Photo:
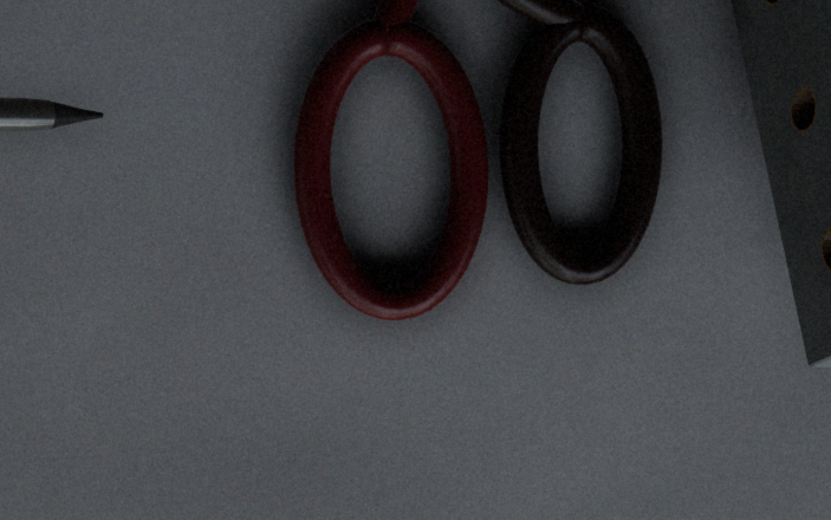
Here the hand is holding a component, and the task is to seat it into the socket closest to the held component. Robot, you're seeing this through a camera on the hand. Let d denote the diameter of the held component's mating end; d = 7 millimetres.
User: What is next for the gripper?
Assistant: Swing the component's back end 35.0° away from the camera, pivoting on its leading end. Shift the component 3 mm toward the camera. Then push it straight in.

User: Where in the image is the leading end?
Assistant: [103, 115]

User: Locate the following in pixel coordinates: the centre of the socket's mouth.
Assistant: [803, 110]

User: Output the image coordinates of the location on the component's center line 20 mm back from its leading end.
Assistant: [23, 114]

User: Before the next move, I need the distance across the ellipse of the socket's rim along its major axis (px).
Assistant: 40 px

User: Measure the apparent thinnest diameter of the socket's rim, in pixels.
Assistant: 23 px

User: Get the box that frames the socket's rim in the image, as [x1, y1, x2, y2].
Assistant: [791, 89, 814, 130]

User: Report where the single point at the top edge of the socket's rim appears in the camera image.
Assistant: [804, 89]

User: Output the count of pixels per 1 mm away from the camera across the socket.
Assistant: 2.6

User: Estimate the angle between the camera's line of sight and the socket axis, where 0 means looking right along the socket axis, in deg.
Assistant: 60.3°

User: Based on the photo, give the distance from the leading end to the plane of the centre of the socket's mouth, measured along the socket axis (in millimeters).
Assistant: 157 mm

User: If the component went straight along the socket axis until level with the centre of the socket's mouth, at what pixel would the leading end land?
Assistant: [794, 110]

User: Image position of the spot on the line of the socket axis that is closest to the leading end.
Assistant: [101, 114]
